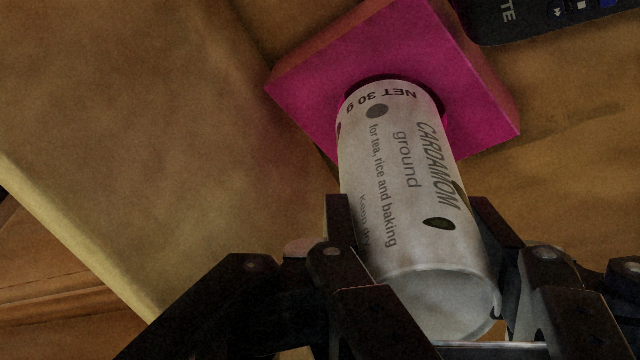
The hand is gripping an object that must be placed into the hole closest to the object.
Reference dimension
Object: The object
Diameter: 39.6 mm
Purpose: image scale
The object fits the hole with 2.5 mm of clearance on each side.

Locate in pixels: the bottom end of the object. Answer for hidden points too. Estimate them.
(386, 122)
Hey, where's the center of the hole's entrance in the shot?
(390, 120)
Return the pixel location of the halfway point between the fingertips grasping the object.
(404, 220)
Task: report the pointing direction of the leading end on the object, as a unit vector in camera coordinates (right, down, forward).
[-0.02, -0.65, 0.76]
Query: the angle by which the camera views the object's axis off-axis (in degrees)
35.2
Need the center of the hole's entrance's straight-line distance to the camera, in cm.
22.3 cm
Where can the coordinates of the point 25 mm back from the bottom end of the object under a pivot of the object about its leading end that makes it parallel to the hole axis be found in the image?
(377, 165)
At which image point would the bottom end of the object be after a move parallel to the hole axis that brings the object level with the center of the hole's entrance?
(389, 108)
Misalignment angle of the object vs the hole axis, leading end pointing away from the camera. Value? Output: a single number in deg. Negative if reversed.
4.5
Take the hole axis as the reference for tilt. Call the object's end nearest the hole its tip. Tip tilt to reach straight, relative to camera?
4.5° toward the camera.
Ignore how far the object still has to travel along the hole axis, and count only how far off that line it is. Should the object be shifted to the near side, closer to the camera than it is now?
No
